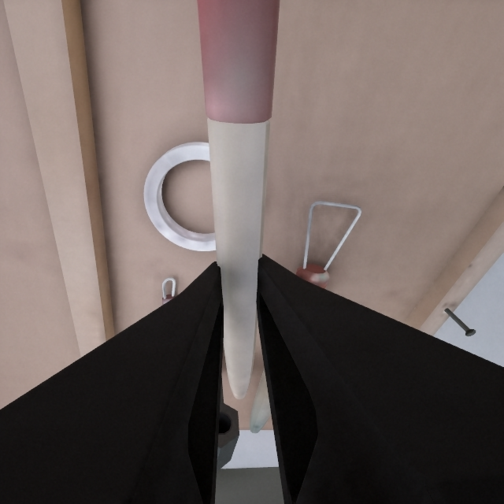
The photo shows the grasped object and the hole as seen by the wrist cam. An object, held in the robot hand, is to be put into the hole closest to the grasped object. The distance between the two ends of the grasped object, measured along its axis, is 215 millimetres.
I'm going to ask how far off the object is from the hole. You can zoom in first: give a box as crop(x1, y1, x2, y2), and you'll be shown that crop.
crop(150, 320, 300, 470)
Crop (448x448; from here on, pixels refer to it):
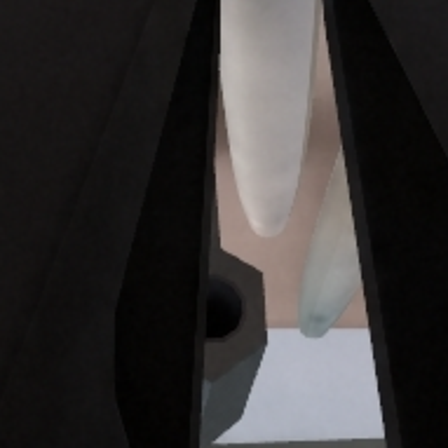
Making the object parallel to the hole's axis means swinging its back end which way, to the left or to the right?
right
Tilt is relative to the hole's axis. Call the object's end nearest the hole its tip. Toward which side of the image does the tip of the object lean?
Right
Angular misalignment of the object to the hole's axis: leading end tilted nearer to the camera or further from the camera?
further
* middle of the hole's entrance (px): (210, 307)
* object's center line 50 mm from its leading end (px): (266, 94)
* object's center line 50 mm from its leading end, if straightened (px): (317, 59)
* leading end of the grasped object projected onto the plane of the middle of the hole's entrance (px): (242, 309)
